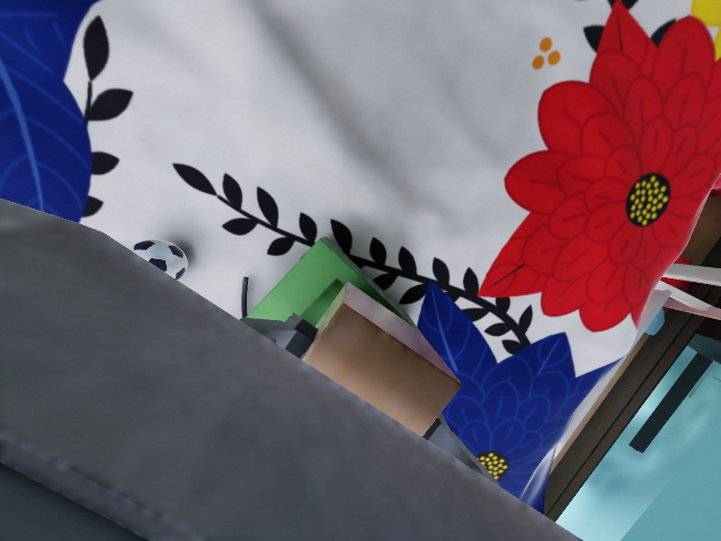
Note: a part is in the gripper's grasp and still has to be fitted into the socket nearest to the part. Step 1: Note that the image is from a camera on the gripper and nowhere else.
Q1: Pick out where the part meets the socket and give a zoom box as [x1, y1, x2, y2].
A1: [200, 180, 510, 490]
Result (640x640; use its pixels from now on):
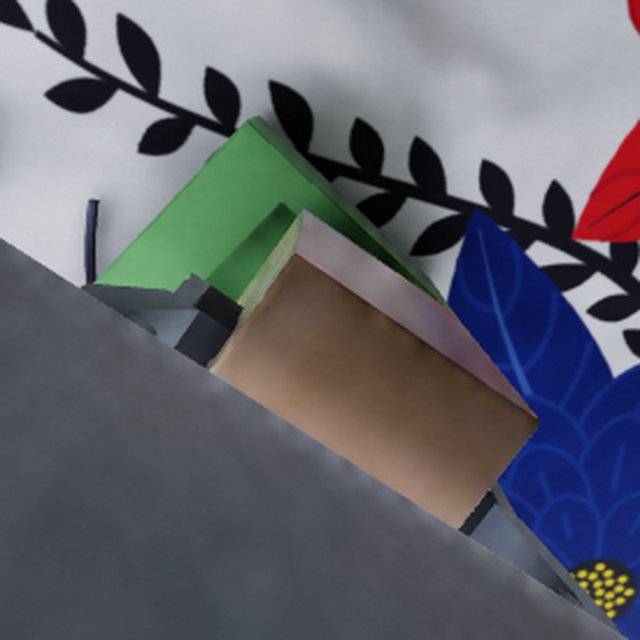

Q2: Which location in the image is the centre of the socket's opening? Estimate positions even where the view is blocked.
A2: (285, 324)

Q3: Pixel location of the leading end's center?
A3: (325, 334)

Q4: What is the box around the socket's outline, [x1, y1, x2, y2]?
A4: [156, 201, 410, 435]

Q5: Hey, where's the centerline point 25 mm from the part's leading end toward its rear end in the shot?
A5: (327, 374)

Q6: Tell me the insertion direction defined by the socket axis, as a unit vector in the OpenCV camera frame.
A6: [-0.05, -0.19, 0.98]

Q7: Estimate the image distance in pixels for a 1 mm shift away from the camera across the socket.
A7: 2.6

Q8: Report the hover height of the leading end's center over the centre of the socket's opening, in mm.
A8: 14.1

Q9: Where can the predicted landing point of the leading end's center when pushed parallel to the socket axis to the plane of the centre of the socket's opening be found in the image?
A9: (324, 313)

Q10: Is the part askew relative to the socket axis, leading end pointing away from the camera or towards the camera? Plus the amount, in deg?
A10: 5° away

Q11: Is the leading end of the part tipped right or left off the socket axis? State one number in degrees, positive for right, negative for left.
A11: +1

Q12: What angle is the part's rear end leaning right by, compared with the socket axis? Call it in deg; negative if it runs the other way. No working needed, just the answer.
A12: -1

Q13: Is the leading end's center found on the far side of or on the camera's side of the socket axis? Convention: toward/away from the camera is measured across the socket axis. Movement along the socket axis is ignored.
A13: Camera's side

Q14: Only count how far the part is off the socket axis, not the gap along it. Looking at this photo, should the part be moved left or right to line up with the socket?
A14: It should be moved left.

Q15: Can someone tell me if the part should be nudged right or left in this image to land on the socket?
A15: It should be nudged left.

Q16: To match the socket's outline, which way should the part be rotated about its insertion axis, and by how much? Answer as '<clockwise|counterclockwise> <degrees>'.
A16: clockwise 9

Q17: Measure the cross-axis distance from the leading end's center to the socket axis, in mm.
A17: 14.2
